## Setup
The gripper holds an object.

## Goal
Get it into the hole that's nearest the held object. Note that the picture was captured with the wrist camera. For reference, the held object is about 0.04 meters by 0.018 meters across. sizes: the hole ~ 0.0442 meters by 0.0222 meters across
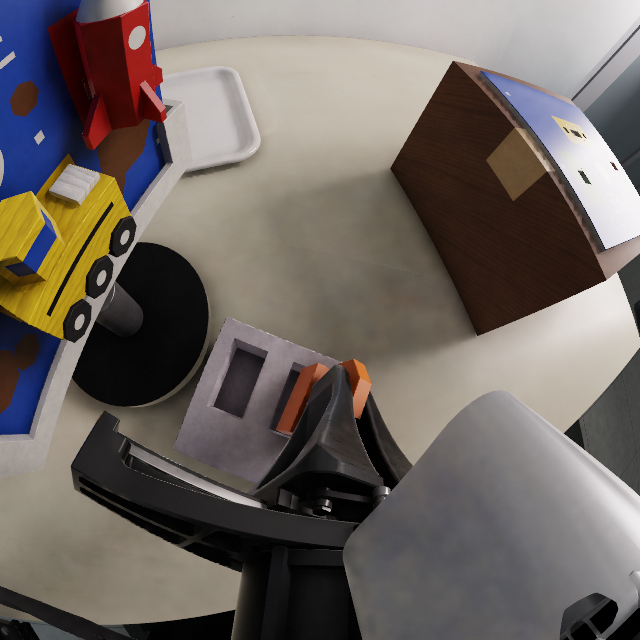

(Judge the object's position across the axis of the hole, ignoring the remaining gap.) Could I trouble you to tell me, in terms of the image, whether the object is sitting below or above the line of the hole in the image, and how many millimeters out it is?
Below, 1.6 mm

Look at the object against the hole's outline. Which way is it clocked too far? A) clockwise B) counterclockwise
A

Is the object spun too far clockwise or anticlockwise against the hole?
clockwise

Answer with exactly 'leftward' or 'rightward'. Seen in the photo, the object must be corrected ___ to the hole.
leftward

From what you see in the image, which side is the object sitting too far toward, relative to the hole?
The right

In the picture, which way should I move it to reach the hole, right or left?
left

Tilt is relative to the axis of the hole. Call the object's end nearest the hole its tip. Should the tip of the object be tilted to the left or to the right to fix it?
The tip should be tilted to the right.

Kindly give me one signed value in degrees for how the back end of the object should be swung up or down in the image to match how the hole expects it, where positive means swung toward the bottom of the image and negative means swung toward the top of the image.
+2°
